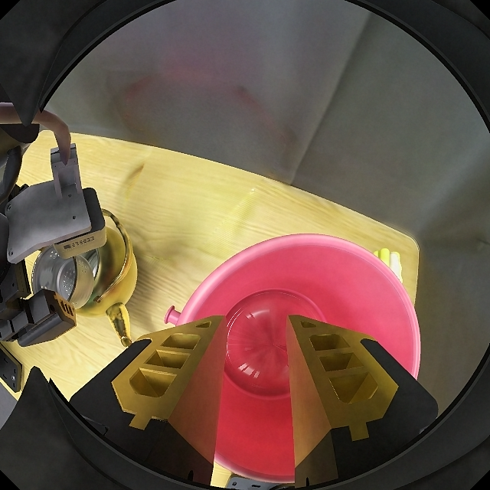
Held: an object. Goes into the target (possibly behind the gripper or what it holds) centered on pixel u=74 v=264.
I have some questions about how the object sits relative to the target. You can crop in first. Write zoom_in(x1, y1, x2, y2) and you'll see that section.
zoom_in(0, 200, 180, 380)
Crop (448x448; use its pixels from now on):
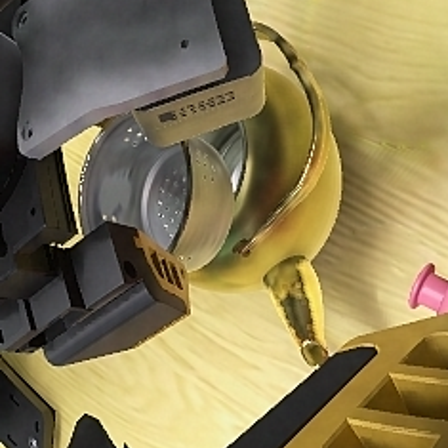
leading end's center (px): (186, 205)
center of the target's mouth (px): (186, 161)
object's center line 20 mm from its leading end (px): (161, 198)
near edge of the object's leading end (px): (232, 220)
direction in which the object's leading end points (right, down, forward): [-0.05, 0.28, 0.96]
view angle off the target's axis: 40 degrees
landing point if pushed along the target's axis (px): (195, 207)
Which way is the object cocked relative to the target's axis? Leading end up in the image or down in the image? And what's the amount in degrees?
0 degrees
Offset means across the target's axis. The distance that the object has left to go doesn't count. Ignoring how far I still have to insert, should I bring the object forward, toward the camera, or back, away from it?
I should bring it back.
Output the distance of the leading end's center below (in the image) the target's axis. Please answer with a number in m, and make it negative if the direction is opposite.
0.021
